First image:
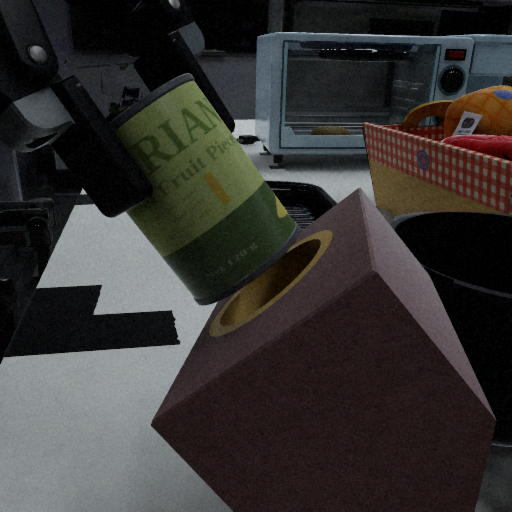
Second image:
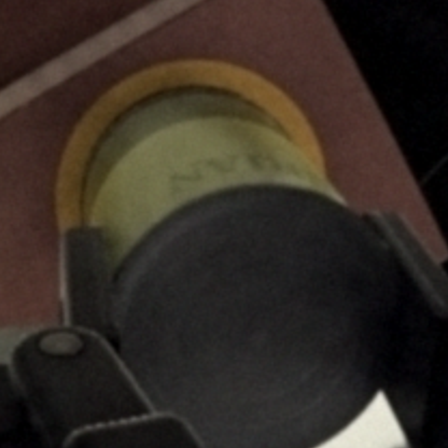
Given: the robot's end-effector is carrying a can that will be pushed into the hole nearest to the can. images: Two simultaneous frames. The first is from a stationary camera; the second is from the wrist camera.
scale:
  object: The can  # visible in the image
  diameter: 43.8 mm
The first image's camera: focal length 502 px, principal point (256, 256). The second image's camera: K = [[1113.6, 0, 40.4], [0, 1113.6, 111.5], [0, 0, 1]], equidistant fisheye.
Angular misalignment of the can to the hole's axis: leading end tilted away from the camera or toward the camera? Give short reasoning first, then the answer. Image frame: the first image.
If it were straight, the can would be seen about 81° from end-on
It's seen about 77° from end-on
Its back end leans 81 - 77 = 4° toward the camera, so its leading end points away from the camera
Final answer: Away
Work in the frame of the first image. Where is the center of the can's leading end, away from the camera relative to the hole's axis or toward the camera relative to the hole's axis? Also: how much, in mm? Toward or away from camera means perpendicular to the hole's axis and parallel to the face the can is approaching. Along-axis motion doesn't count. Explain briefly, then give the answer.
The first image: leading end at (248, 264), hole at (269, 281)
The second image: leading end at (194, 200), hole at (193, 197)
Let g be the gap along the axis, d the offset away from the first image's camera, and s the offset to the right in the first image
s ≈ -1.8 mm
In the first image it looks 9.2 mm out along the axis: 0.98 g + 0.21 d = 9.2
In the second image it looks -0.2 mm across the axis (right is positive): 0.96 d + 0.28 s = -0.2
Solving: g = 9.3 mm, d = 0.3 mm
Final answer: 0.3 mm away
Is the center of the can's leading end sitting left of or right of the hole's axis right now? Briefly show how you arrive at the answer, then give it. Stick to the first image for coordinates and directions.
Leading end at (248, 264), hole at (269, 281)
Gap along the axis ≈ 9.3 mm
Pushed straight in, it lands at (265, 284)
Its miss has a component of 5.1 px left
Scale that way ≈ 2.87 px/mm
Offset = 5.1 / 2.87 = 1.8 mm
Final answer: Left
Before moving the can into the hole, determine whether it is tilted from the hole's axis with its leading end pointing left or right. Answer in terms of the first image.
Left
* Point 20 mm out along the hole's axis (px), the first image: (232, 237)
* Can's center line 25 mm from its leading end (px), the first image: (204, 206)
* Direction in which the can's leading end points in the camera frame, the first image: [0.58, 0.78, 0.22]
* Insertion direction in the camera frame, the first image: [0.64, 0.75, 0.16]
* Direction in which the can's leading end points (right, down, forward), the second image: [-0.01, -0.23, 0.97]
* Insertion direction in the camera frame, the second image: [-0.01, -0.14, 0.99]
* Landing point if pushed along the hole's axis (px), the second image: (187, 190)
